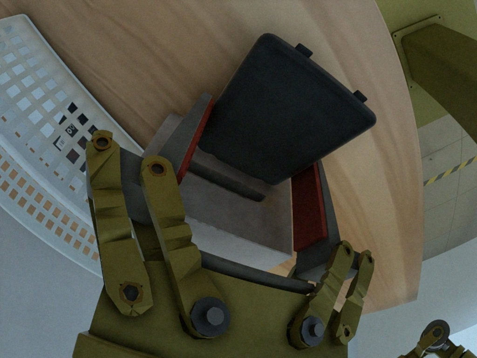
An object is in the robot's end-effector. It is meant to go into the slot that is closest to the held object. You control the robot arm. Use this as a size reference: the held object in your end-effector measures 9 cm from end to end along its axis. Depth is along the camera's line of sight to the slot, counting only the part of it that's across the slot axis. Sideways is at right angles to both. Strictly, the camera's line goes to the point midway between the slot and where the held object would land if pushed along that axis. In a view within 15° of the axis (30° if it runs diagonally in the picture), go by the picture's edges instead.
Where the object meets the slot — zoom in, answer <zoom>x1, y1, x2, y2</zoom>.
<zoom>70, 0, 340, 270</zoom>
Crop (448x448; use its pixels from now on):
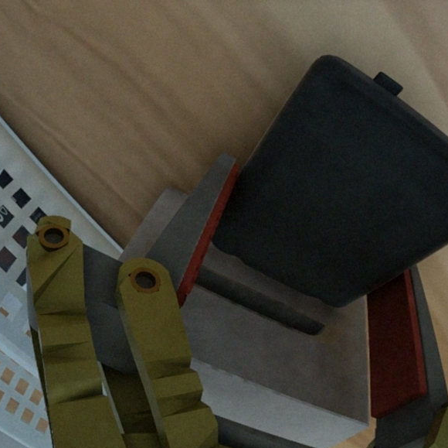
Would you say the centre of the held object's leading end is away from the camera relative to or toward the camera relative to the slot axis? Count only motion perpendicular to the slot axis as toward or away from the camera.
Away
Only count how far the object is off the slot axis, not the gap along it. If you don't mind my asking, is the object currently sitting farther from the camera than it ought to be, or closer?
farther
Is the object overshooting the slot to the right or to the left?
right
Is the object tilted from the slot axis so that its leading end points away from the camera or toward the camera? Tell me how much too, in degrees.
Away, 14 deg
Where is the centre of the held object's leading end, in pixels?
[276, 275]
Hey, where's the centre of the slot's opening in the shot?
[247, 298]
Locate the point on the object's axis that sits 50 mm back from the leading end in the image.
[349, 208]
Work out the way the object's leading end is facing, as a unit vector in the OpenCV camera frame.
[-0.45, 0.36, 0.82]
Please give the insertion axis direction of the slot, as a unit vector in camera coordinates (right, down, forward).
[-0.48, 0.58, 0.66]
